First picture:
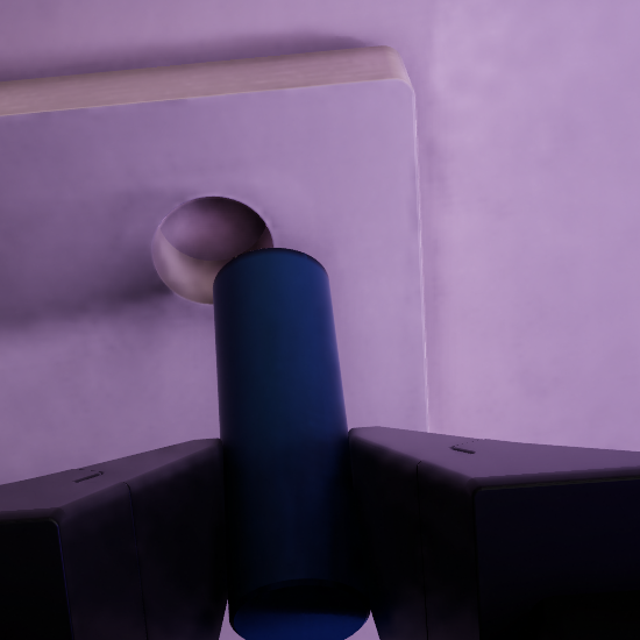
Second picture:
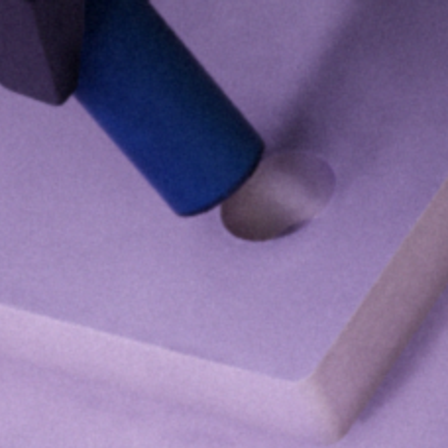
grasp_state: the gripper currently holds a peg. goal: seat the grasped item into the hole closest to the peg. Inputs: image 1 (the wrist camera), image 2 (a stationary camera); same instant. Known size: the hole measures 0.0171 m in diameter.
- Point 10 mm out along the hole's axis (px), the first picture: [213, 285]
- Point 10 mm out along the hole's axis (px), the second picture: [253, 146]
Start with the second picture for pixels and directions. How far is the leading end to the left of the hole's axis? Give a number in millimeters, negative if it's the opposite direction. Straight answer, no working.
6
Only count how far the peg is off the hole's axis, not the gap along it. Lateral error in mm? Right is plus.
-6 mm
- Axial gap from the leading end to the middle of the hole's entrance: 12 mm
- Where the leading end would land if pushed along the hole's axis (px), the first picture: [267, 245]
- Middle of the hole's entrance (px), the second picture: [277, 195]
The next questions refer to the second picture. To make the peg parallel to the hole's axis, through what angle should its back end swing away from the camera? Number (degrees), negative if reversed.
-16
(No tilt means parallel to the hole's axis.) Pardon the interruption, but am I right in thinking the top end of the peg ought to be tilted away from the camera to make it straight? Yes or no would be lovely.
No
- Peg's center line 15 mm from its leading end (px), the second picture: [154, 100]
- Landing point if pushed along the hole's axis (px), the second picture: [249, 235]
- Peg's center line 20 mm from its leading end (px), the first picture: [281, 404]
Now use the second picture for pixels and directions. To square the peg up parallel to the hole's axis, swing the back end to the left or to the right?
Right
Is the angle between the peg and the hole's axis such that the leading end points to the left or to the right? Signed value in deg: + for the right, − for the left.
12
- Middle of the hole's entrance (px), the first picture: [212, 251]
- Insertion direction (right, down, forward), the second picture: [0.39, 0.61, 0.69]
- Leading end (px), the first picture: [270, 284]
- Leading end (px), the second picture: [220, 178]
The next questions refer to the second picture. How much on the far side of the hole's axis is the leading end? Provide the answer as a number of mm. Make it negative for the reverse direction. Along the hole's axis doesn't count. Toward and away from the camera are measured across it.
-5
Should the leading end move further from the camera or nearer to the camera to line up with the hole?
Further
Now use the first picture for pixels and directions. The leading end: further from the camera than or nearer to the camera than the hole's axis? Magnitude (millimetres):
1 mm nearer
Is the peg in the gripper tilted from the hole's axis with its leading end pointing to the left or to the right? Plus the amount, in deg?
1 degree left
